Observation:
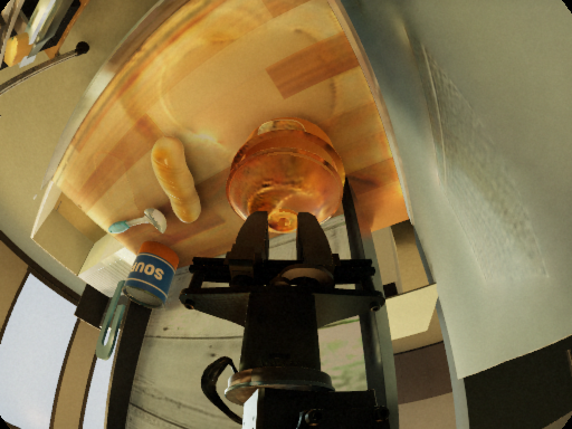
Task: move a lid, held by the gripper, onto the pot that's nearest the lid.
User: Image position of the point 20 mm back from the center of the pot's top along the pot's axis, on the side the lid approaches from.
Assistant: x=285, y=199

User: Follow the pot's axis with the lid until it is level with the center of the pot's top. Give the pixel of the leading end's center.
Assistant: x=285, y=181

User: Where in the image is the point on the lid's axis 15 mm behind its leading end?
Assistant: x=283, y=212

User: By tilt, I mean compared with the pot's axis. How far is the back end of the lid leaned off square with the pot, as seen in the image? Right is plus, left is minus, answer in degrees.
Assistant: 2°

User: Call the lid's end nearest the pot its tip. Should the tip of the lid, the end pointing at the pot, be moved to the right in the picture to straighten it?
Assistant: Yes

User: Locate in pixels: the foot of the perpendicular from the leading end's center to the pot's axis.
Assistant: x=286, y=197

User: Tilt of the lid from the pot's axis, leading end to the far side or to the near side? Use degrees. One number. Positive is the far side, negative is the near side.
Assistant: -4

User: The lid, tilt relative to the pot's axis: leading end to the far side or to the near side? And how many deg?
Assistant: 4° to the near side

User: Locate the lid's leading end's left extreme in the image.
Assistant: x=226, y=194

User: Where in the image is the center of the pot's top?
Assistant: x=286, y=182

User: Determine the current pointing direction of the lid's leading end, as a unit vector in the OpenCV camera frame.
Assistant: [0.01, -0.75, 0.66]
